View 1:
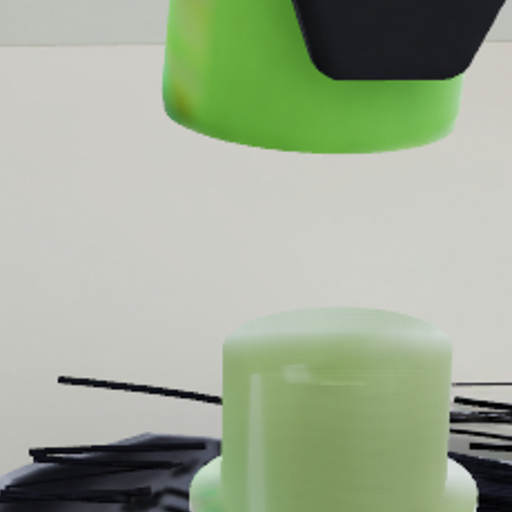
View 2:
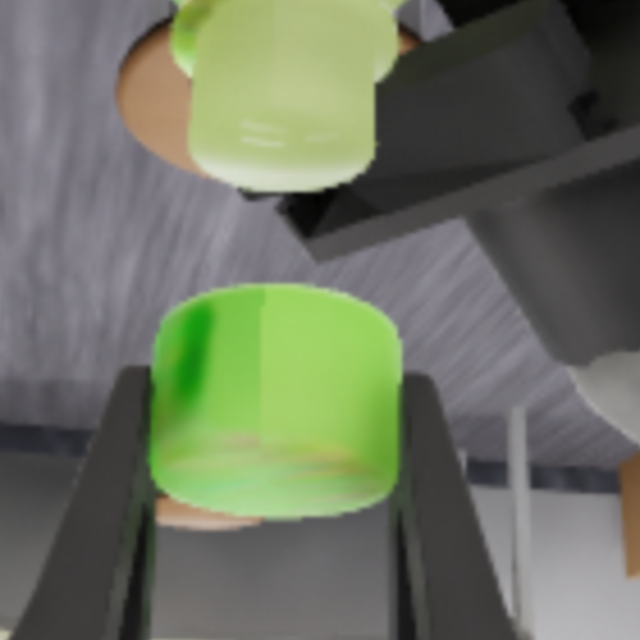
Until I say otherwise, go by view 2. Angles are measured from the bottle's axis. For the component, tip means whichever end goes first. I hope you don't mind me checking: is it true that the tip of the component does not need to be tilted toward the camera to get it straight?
No
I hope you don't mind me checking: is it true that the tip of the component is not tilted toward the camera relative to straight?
Yes
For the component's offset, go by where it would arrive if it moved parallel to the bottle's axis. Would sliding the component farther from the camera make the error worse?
Yes
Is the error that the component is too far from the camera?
Yes
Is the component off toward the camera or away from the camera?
away from the camera
